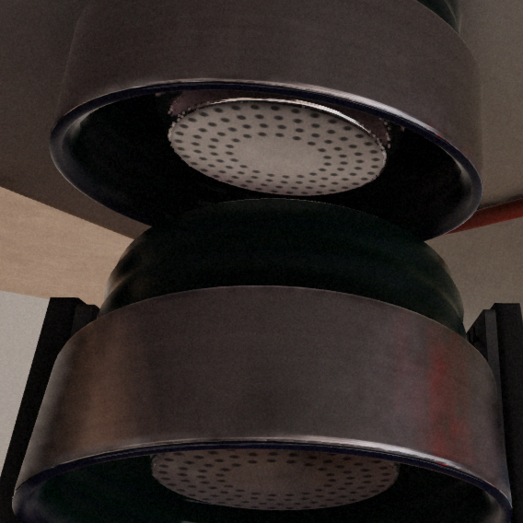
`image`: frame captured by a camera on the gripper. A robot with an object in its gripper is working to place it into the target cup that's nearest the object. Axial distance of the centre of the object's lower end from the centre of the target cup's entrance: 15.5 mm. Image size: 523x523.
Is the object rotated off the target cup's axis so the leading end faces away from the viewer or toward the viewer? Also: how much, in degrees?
Away, 19°
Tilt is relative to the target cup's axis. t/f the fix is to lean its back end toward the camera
false
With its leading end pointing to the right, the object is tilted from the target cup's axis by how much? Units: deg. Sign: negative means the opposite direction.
0
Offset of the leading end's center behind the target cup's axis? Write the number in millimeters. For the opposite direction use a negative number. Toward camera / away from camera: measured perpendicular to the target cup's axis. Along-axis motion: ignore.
+13.3
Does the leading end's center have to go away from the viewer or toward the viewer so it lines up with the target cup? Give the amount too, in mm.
Toward, 13.3 mm
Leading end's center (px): [290, 305]
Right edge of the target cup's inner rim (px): [464, 214]
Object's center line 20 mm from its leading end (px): [281, 413]
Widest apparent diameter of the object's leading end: 343 px
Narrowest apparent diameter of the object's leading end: 180 px
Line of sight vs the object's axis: 59°
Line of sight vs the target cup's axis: 69°
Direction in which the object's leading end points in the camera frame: [-0.02, -0.79, 0.61]
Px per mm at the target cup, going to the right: 6.1
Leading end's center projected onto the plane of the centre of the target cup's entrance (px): [298, 223]
